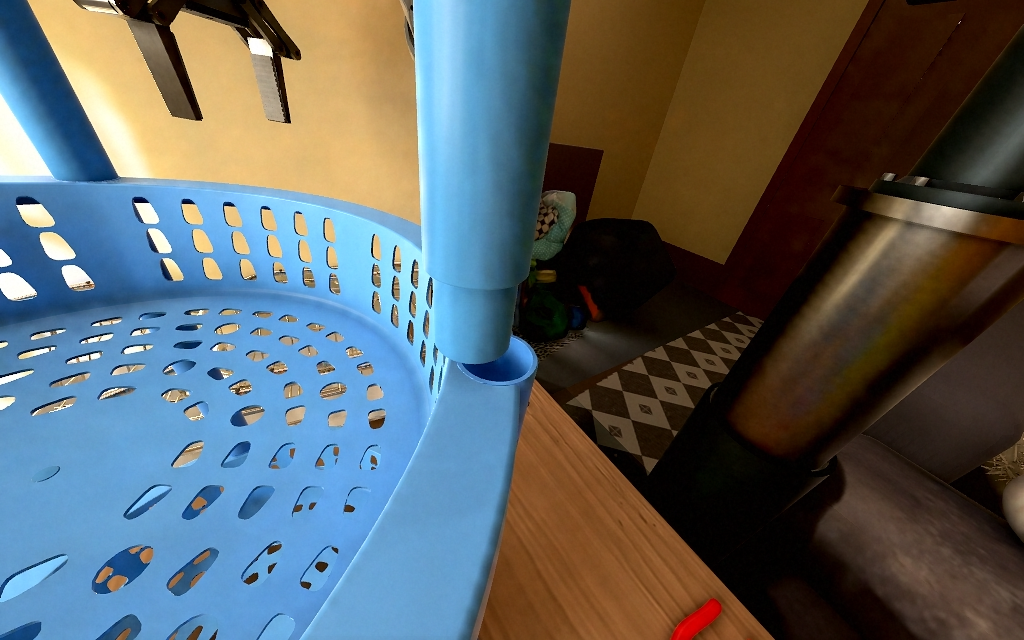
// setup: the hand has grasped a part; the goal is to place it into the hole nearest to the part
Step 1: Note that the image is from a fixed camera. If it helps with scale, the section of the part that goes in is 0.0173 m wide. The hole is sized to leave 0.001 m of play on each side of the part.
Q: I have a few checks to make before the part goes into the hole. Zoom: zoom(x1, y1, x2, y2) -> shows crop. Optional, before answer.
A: zoom(110, 0, 650, 540)
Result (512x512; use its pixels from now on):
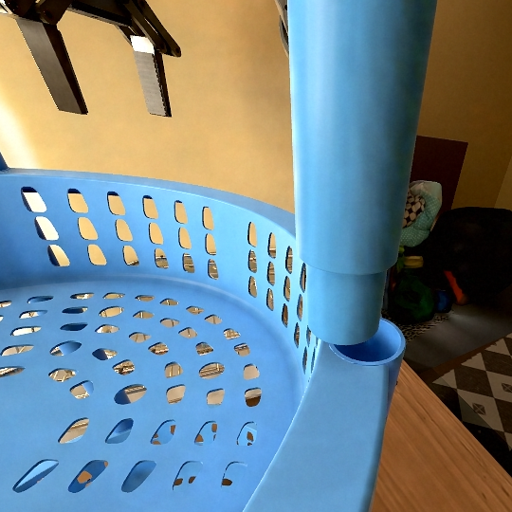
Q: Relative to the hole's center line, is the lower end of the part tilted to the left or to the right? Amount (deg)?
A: right, 1°
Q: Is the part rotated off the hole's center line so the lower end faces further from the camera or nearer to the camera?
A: nearer
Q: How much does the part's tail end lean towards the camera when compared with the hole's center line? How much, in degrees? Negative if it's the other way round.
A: -3
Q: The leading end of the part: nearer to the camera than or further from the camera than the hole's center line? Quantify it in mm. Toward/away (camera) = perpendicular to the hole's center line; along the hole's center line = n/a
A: nearer, 7.4 mm
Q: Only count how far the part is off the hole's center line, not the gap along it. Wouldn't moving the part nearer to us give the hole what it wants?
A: No
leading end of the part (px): (343, 324)
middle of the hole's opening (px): (366, 336)
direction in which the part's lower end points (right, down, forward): [-0.11, 0.86, 0.50]
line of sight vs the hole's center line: 50°
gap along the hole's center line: 9.4 mm
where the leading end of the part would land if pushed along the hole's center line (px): (341, 352)
